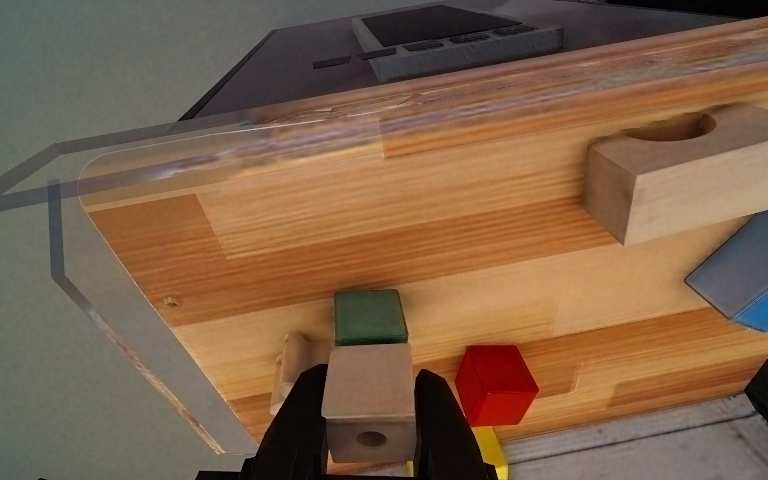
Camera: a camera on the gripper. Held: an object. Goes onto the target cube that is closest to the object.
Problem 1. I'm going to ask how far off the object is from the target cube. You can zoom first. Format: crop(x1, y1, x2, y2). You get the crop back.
crop(290, 280, 470, 460)
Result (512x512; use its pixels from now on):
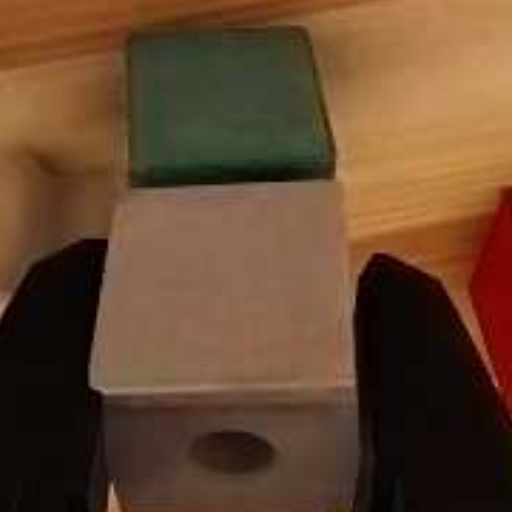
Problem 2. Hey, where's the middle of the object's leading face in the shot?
[238, 250]
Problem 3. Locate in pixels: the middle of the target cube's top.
[231, 235]
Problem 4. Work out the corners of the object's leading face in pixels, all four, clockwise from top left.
[114, 186], [344, 175], [351, 309], [145, 317]
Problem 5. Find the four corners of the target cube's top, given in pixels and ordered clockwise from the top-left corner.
[129, 173], [339, 160], [321, 290], [131, 305]
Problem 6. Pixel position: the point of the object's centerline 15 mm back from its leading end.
[235, 350]
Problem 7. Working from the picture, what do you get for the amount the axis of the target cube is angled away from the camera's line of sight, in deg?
53
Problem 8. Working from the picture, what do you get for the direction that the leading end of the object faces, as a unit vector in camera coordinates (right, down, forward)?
[0.01, -0.57, 0.82]
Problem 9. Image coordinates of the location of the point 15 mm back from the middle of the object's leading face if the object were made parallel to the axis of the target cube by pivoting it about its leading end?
[250, 349]
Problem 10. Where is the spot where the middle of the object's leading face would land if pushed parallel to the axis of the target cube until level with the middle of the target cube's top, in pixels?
[235, 220]
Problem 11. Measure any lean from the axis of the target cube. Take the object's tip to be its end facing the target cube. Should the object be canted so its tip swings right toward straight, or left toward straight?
Left
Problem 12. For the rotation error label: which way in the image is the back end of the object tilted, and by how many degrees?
Left, 8°
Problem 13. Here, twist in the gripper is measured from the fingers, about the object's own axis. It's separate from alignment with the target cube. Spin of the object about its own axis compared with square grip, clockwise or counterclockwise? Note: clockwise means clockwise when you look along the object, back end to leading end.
counterclockwise
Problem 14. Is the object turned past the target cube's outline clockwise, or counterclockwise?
counterclockwise
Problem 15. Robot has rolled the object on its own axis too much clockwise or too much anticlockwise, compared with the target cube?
anticlockwise
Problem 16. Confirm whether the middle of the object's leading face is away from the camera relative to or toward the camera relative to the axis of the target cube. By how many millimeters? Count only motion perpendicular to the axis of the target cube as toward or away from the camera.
3.3 mm toward
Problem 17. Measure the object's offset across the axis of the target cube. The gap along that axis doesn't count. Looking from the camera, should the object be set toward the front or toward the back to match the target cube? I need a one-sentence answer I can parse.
It should be set toward the back.
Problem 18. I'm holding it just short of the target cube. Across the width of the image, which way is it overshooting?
To the right.
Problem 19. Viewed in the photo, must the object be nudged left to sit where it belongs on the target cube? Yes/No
Yes
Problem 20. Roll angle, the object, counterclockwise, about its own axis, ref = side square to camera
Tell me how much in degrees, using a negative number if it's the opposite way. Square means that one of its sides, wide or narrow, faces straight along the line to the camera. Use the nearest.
7
